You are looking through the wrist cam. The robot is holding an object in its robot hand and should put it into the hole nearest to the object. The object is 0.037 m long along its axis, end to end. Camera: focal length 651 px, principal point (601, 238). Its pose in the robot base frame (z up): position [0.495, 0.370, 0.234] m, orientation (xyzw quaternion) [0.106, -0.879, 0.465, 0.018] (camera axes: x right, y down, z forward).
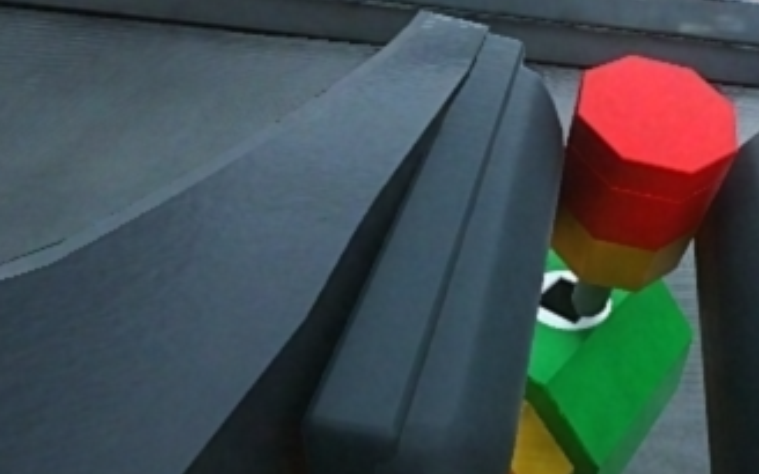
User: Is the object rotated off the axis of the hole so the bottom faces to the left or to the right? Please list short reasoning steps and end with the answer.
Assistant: Bottom at (586, 307)
30 mm back along its center line: (641, 159)
If it were straight, that would be at (617, 112)
The difference has a component of 28.4 px to the right
At about 9.03 px/mm, that's 28.4 / 9.03 = 3.1 mm
Its rear end leans asin(3.1 / 30) = 6° that way, so its bottom points to the left
So: Left
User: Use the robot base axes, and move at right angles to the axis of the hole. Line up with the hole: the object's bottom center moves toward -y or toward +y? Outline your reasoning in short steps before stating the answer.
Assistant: Move to the right ≈ -2.9 mm, along [-0.99, -0.11, 0.00]
Move away from the viewer ≈ 3.3 mm, along [0.11, -0.99, 0.00]
y: -2.9 × -0.11 + 3.3 × -0.99 = -2.9 mm
So: -y
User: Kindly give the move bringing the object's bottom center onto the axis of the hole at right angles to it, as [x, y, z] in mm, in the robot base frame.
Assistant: [3.2, -2.9, 0.0]
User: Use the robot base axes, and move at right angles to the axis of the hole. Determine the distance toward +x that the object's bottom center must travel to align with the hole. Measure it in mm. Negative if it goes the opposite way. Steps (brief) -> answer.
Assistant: Move to the right ≈ -2.9 mm, along [-0.99, -0.11, 0.00]
Move away from the viewer ≈ 3.3 mm, along [0.11, -0.99, 0.00]
x: -2.9 × -0.99 + 3.3 × 0.11 = 3.2 mm
So: 3.2
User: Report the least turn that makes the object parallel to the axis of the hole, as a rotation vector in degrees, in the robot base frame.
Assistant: [15, 8, 0]
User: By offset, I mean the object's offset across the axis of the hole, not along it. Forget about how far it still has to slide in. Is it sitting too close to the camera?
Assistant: Yes
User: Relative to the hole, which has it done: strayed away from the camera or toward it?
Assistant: toward
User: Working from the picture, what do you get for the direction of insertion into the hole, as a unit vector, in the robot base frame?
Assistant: [0.00, 0.00, -1.00]
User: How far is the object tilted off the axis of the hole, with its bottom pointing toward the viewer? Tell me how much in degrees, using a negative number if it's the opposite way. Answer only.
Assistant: -16
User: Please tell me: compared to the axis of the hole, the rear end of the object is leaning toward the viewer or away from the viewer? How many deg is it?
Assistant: Toward, 16 degrees
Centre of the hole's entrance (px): (567, 298)
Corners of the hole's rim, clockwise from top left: (536, 300), (561, 278), (598, 296), (574, 320)
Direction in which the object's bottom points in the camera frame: [-0.21, 0.61, 0.76]
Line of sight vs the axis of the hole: 50 degrees
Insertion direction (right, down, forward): [-0.13, 0.81, 0.57]
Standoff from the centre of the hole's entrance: 1.6 mm
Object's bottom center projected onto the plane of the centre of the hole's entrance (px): (585, 316)
